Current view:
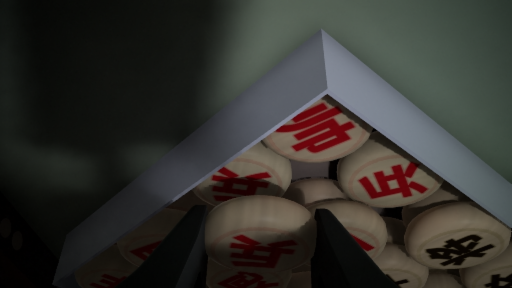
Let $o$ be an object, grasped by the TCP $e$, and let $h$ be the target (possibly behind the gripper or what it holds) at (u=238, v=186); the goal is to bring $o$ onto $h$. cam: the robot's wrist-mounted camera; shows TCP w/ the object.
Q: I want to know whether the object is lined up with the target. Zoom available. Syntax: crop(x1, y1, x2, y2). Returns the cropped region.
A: crop(110, 38, 360, 288)
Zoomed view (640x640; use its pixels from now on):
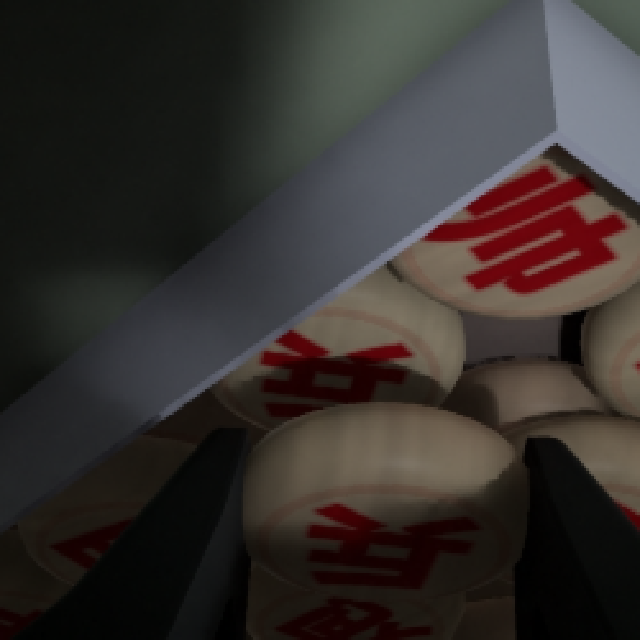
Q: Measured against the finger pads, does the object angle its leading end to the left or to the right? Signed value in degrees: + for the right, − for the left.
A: 0
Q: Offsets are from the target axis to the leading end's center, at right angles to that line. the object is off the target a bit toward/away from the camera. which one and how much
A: toward, 2.6 mm
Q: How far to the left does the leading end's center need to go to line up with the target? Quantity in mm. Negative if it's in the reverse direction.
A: 5.6
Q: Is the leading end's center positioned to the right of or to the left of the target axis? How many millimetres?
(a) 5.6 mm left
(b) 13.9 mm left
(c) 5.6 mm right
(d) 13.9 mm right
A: c
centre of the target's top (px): (328, 379)
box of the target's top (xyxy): [201, 300, 455, 448]
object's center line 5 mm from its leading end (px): (384, 518)
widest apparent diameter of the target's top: 254 px
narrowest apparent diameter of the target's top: 148 px
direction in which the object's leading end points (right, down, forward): [0.02, -0.78, 0.63]
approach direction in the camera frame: [0.02, -0.76, 0.64]
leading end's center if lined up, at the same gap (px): (323, 482)
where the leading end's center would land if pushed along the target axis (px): (386, 365)
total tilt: 1°
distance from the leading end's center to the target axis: 6.2 mm
